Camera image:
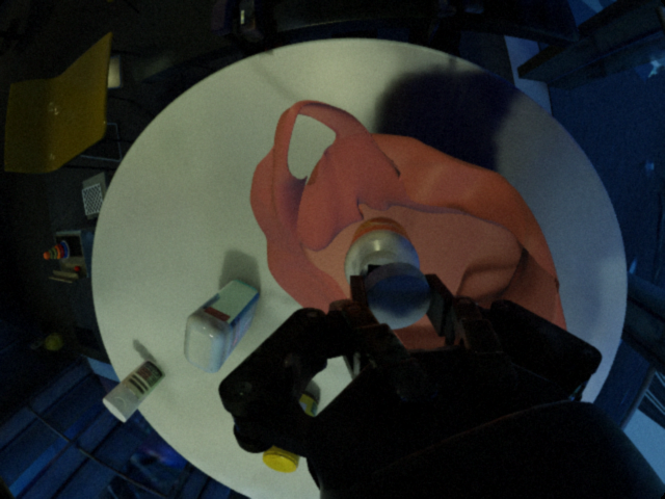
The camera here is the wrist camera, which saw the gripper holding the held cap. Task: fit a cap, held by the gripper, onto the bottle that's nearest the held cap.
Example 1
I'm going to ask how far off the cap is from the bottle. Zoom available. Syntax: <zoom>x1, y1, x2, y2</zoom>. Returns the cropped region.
<zoom>330, 190, 460, 320</zoom>
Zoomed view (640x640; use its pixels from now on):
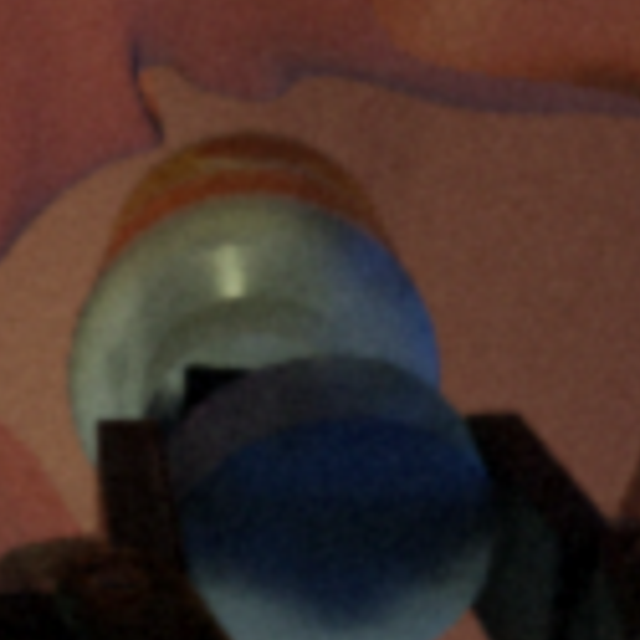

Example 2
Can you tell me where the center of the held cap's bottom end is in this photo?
[313, 496]

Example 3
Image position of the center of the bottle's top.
[257, 445]

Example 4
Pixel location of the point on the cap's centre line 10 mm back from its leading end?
[328, 550]

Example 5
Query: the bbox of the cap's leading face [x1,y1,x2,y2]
[148, 354, 473, 620]

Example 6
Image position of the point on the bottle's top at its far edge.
[267, 550]

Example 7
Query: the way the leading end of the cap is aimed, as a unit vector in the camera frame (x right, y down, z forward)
[0.01, -0.48, 0.88]

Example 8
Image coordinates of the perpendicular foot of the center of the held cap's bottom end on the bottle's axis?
[260, 510]

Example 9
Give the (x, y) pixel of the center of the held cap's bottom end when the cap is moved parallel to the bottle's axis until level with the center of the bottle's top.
[304, 432]

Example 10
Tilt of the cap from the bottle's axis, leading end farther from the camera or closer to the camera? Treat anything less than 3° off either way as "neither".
closer

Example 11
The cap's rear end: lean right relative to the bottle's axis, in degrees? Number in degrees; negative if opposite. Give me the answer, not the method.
5

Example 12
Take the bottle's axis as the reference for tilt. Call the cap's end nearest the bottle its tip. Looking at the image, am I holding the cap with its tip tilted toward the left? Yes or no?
Yes

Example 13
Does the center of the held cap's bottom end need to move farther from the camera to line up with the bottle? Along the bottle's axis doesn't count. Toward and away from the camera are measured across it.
yes

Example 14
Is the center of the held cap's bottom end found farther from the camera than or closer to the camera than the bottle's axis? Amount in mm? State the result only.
closer, 1 mm
